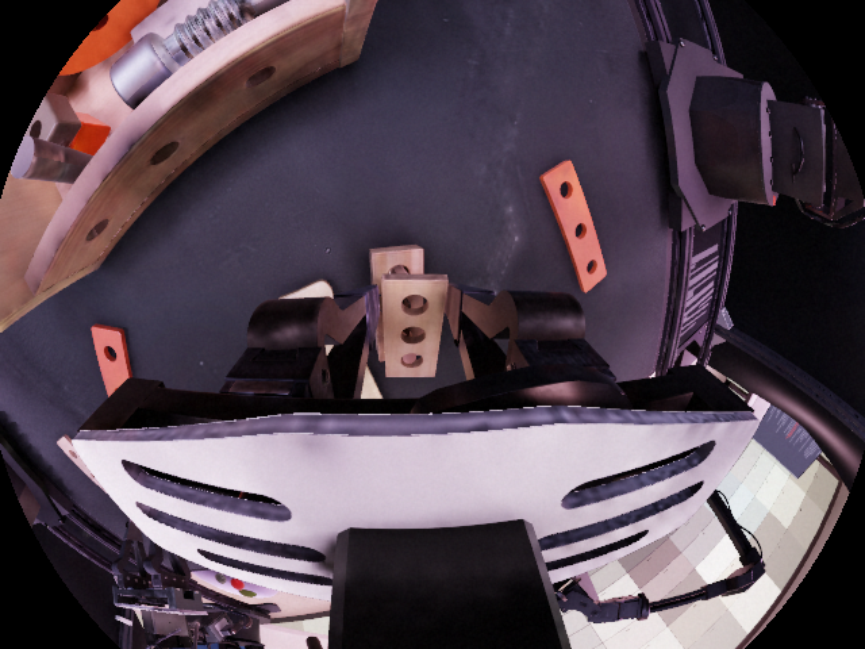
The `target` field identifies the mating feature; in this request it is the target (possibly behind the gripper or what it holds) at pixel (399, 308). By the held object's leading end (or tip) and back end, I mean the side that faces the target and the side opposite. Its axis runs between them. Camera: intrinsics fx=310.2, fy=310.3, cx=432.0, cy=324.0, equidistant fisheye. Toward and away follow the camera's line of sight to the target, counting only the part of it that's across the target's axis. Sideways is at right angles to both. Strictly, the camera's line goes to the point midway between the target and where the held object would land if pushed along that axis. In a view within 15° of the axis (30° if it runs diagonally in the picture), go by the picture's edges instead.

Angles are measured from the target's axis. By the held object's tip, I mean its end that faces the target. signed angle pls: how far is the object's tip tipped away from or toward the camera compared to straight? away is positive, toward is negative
-11°

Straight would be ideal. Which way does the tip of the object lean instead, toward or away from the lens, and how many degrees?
Toward the lens, 11°

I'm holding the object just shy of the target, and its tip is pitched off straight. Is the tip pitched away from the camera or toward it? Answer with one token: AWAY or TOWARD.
TOWARD

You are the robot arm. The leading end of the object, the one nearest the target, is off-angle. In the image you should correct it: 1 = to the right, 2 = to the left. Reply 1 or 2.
2

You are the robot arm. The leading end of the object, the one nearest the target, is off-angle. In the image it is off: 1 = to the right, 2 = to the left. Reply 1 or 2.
1

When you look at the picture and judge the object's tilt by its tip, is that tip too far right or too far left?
The tip is too far right.
